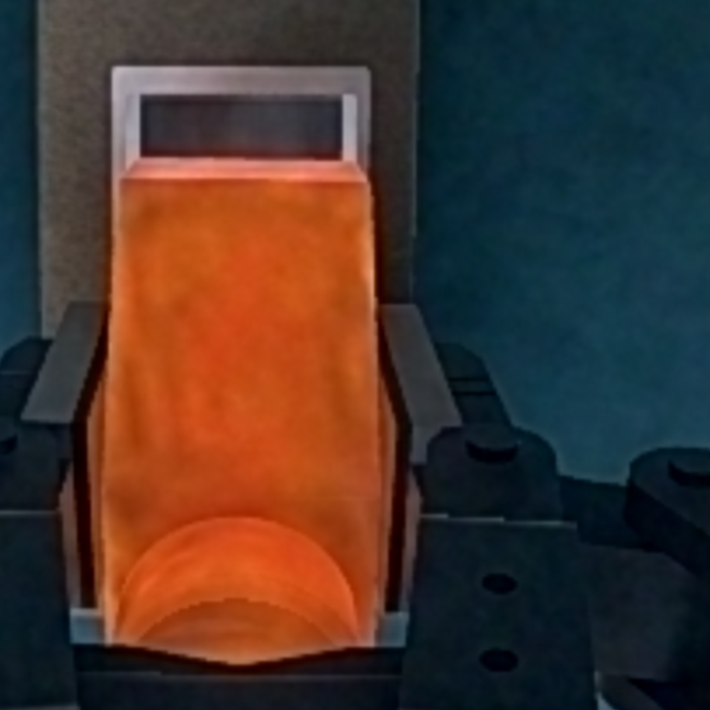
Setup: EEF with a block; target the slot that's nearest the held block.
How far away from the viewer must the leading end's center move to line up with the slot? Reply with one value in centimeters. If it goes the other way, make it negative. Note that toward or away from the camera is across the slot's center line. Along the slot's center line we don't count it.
-0.80

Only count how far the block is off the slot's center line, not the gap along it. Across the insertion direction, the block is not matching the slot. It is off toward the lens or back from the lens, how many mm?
Back from the lens, 8.0 mm.

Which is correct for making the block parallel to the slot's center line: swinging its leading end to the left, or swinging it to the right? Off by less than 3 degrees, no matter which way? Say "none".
none

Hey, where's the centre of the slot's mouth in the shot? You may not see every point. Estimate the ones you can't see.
[240, 324]

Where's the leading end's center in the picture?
[242, 383]

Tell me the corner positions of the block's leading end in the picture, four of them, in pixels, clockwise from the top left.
[133, 157], [356, 160], [344, 585], [138, 583]

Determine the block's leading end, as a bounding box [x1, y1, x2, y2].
[133, 157, 356, 585]

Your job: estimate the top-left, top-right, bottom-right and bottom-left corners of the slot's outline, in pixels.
[125, 93], [356, 94], [347, 533], [133, 533]

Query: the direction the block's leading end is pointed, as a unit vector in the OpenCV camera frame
[-0.03, -0.12, 0.99]

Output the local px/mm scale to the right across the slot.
7.4

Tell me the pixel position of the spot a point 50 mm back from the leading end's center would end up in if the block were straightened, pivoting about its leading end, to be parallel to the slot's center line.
[242, 535]

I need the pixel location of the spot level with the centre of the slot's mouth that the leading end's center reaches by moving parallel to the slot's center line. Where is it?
[242, 380]

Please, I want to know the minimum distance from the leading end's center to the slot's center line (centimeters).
0.80 cm
